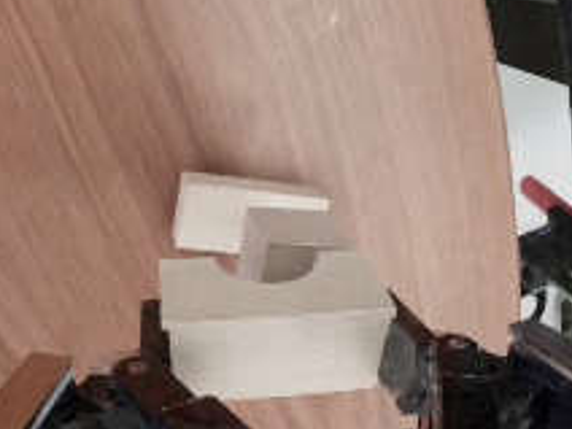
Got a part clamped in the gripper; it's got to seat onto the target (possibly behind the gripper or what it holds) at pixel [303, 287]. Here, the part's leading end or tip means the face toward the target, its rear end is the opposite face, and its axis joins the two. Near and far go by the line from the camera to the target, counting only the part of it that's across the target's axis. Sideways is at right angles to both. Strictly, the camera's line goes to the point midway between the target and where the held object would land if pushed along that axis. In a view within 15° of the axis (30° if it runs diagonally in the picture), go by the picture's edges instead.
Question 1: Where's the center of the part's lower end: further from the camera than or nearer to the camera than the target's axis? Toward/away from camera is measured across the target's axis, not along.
Nearer
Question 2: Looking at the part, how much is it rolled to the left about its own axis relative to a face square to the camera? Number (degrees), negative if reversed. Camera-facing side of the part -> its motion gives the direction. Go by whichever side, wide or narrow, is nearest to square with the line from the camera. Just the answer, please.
-17
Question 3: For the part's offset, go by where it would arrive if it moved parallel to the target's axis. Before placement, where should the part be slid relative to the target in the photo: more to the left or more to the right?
It should be slid more to the right.
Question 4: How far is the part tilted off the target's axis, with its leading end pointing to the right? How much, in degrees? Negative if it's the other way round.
5
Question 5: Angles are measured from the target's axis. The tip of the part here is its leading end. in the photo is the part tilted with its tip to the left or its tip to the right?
right
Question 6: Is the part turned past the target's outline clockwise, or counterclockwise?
counterclockwise
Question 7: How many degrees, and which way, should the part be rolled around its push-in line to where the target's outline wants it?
6° clockwise.
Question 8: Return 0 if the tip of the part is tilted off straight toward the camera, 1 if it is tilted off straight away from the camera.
0
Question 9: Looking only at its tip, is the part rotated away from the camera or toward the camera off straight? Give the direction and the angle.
Toward the camera, 3°
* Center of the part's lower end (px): (261, 294)
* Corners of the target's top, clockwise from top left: (265, 242), (356, 245), (336, 327), (251, 328)
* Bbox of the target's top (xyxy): [251, 242, 356, 328]
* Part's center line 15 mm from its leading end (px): (270, 326)
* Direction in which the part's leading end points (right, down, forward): [-0.06, -0.51, 0.86]
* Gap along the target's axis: 3.5 mm
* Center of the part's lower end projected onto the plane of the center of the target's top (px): (259, 289)
